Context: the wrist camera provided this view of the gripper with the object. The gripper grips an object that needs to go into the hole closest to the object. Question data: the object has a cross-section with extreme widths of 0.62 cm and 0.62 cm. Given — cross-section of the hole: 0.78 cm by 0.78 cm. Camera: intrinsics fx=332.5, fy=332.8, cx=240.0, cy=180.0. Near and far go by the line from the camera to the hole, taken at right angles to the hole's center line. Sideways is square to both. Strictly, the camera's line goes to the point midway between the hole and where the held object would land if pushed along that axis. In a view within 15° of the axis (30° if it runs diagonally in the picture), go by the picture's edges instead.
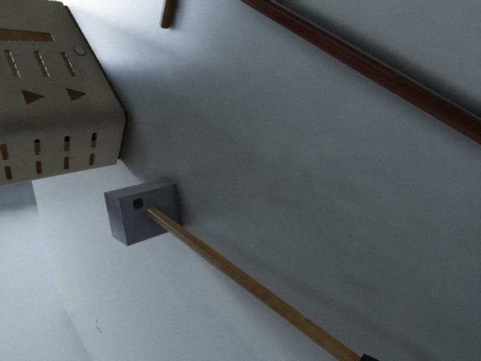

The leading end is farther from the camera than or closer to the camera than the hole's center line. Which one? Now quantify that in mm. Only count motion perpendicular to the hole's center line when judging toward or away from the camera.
6.1 mm farther
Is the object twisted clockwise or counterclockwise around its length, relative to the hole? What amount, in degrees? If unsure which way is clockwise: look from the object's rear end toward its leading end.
Can't tell exactly from this view: probably between 4° counterclockwise and 35° counterclockwise. I'd look again from closer, or from another side.
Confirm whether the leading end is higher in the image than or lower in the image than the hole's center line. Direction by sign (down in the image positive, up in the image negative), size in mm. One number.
+2.0
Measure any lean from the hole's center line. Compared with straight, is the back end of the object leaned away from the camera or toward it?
Toward the camera
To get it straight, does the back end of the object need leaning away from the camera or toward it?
Away from the camera
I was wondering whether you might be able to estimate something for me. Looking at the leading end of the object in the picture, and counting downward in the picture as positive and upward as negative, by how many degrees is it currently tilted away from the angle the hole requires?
-7°
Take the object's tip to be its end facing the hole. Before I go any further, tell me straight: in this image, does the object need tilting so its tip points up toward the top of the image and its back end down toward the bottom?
No
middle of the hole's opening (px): x=138, y=203
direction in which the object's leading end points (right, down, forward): [-0.56, -0.18, 0.81]
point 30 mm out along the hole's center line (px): x=155, y=209
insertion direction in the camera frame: [-0.63, -0.09, 0.77]
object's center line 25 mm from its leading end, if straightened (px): x=166, y=217
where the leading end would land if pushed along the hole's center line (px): x=144, y=208
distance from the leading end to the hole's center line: 6.4 mm
